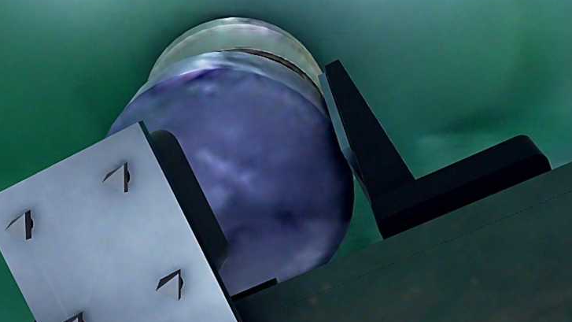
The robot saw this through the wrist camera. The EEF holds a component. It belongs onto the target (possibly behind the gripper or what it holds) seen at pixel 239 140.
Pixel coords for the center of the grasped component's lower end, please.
[228, 166]

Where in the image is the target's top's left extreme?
[141, 150]

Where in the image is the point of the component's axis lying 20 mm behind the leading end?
[222, 198]

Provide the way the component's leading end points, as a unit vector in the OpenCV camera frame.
[0.08, -0.34, 0.94]

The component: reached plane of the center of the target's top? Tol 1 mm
no

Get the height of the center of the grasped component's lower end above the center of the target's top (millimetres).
21.9 mm

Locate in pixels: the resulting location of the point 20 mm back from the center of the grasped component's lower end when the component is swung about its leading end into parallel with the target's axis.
[231, 200]

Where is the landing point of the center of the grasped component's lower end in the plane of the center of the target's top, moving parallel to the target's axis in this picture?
[226, 137]

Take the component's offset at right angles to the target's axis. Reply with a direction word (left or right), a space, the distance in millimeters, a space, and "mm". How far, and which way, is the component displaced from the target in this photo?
left 3.8 mm

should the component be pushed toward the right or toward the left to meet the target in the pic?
toward the right

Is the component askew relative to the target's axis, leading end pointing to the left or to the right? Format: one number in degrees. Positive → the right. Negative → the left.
6

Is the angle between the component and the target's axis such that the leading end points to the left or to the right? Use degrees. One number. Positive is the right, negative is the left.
6

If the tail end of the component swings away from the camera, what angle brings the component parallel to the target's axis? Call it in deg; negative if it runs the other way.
2

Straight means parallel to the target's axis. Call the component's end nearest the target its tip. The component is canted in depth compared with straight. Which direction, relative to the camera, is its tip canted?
Away from the camera

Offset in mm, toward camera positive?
1.4 mm

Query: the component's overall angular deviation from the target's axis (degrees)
6°
